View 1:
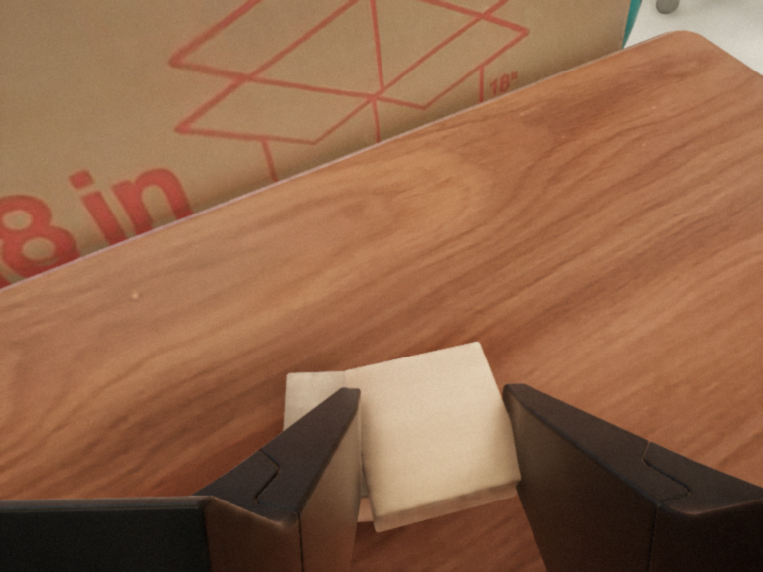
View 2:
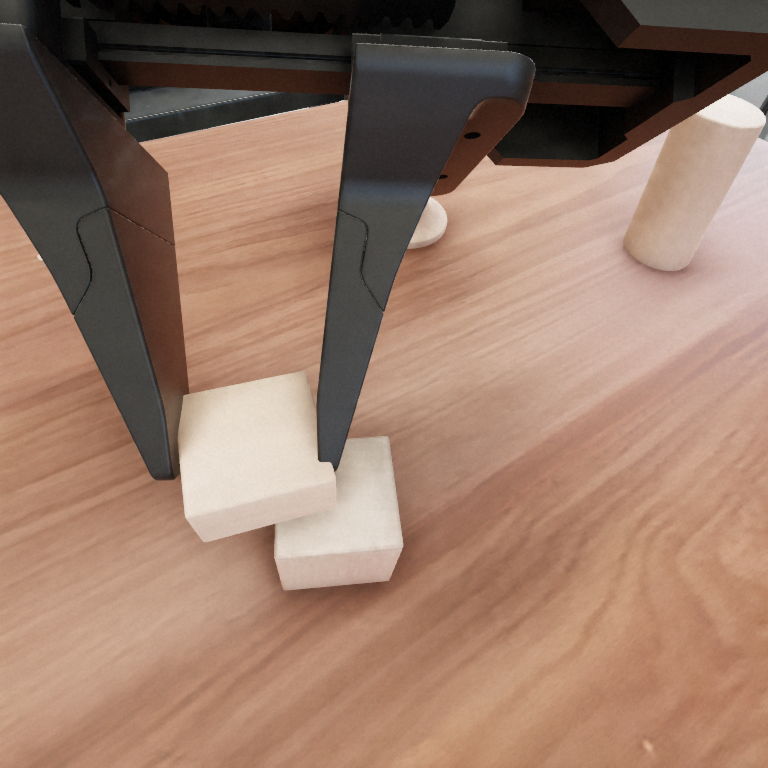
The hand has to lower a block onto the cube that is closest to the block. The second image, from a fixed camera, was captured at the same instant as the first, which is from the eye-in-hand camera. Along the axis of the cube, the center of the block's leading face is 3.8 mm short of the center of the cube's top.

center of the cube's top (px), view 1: [346, 429]
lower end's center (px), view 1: [426, 446]
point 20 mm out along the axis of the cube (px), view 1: [339, 397]
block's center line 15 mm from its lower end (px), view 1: [431, 421]
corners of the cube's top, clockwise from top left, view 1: [286, 371], [406, 367], [415, 496], [277, 501]
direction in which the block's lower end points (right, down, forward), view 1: [0.01, 0.56, 0.83]
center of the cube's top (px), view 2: [336, 491]
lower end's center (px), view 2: [261, 467]
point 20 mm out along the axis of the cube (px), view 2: [337, 450]
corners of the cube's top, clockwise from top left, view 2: [276, 440], [389, 434], [404, 547], [273, 558]
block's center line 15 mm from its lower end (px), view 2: [252, 436]
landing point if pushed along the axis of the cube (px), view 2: [262, 475]
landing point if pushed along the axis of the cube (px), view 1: [425, 451]

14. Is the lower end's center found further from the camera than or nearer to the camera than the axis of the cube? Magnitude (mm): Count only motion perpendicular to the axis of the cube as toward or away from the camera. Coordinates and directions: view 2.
further, 7.3 mm

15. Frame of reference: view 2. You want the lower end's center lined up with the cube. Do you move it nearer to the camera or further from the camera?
nearer

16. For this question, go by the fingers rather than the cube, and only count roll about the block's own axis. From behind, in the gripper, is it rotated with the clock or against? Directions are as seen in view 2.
against

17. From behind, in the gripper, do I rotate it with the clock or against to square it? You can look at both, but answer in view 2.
with

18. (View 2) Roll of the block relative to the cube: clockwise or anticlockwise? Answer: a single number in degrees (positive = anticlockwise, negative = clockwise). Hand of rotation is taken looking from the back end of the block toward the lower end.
11.7

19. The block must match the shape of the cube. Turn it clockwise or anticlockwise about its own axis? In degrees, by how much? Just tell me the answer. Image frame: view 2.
clockwise, 11.7 degrees

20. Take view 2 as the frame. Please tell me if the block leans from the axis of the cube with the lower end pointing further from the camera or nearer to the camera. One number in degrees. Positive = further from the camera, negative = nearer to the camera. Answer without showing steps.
1.0

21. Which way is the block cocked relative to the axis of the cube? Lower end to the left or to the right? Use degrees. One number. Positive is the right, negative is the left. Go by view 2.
0.3

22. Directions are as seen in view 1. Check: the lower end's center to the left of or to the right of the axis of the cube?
right

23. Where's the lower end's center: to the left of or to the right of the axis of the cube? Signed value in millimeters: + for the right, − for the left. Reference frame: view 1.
17.4
